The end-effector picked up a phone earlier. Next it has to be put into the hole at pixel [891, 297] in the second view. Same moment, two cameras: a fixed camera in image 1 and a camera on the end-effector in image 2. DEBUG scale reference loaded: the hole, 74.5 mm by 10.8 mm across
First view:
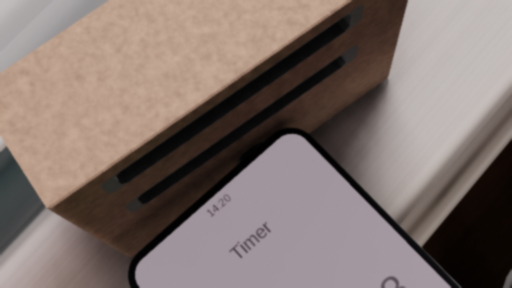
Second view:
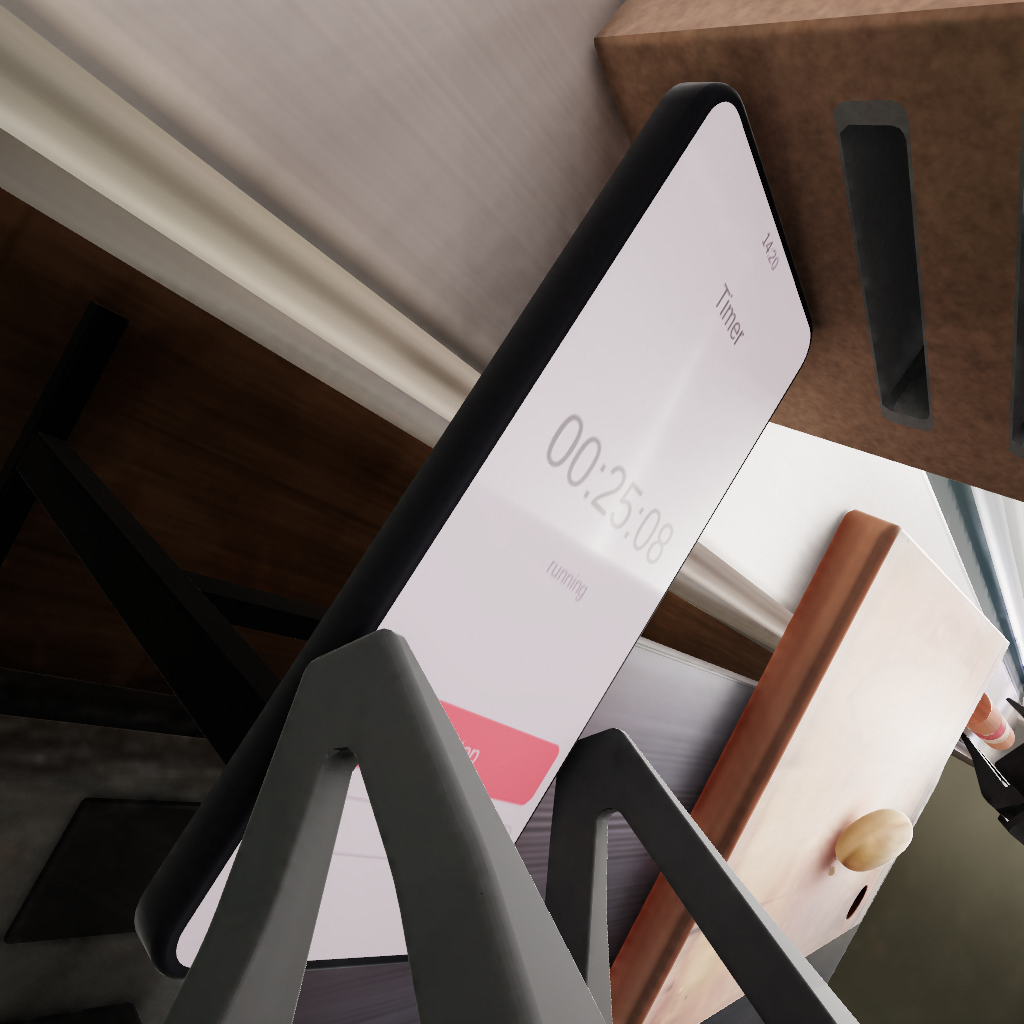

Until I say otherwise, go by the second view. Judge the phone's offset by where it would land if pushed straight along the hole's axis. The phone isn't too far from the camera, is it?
No, it isn't.

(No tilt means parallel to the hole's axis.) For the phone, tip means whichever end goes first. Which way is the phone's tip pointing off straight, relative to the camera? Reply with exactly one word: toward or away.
toward

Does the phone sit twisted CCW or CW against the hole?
It sits twisted 2° CW.

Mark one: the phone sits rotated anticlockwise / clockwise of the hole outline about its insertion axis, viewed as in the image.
clockwise

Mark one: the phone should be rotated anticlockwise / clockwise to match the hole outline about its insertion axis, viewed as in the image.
anticlockwise

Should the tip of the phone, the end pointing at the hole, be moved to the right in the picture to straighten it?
Yes

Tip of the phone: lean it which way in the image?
Right

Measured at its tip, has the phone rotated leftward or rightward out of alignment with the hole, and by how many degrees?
Leftward, 5°

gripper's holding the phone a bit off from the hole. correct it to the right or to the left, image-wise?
to the right

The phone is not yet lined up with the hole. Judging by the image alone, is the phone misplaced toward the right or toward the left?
Toward the left
